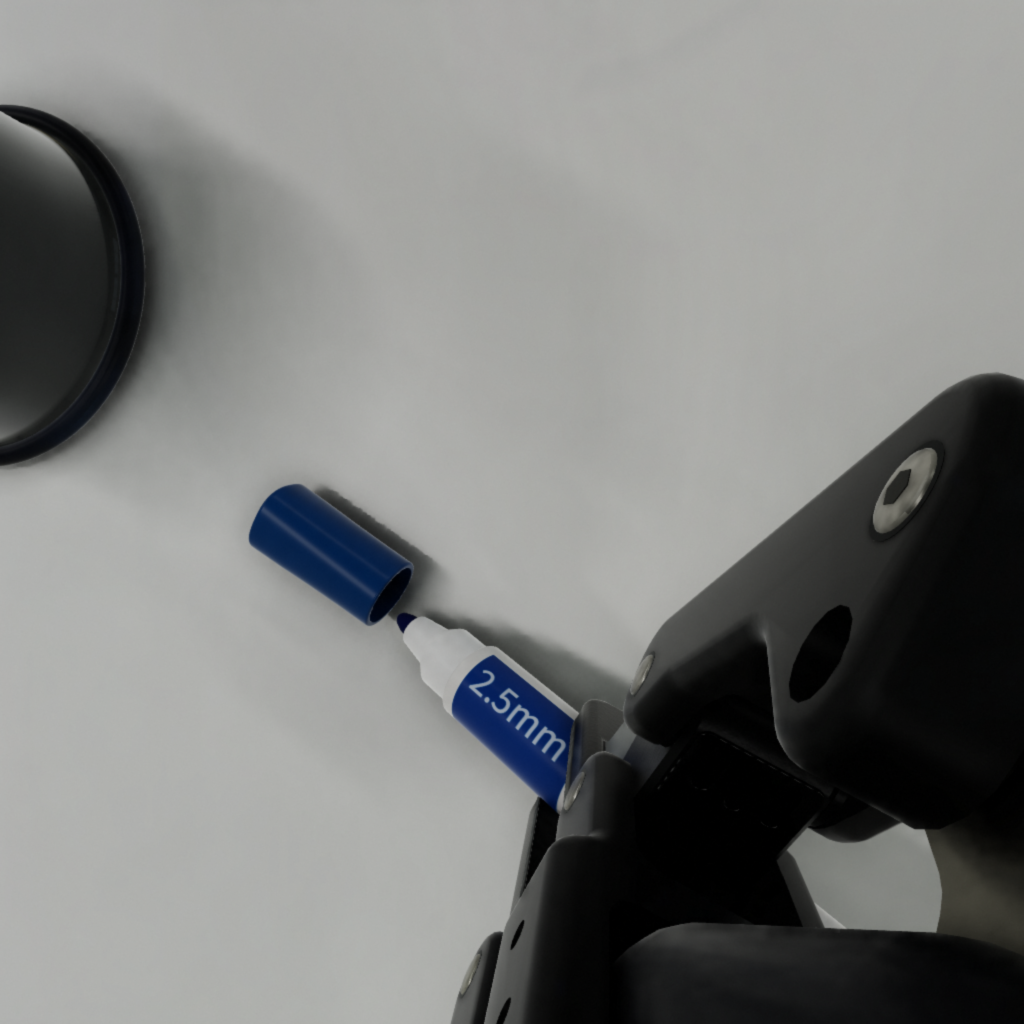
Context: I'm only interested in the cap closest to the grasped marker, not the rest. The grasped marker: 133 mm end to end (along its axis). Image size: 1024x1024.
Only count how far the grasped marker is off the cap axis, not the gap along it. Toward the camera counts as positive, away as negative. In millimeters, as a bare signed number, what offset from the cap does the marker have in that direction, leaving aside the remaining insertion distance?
-1

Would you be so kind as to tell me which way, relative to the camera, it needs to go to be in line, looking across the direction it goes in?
Toward the camera

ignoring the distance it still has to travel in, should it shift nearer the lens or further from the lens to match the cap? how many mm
nearer the lens, 1 mm

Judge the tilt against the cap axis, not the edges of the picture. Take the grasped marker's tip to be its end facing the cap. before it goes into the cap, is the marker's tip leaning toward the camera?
no

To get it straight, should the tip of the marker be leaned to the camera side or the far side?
Lean it 23° to the camera side.

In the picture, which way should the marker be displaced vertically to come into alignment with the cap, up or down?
Up

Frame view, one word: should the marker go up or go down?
up
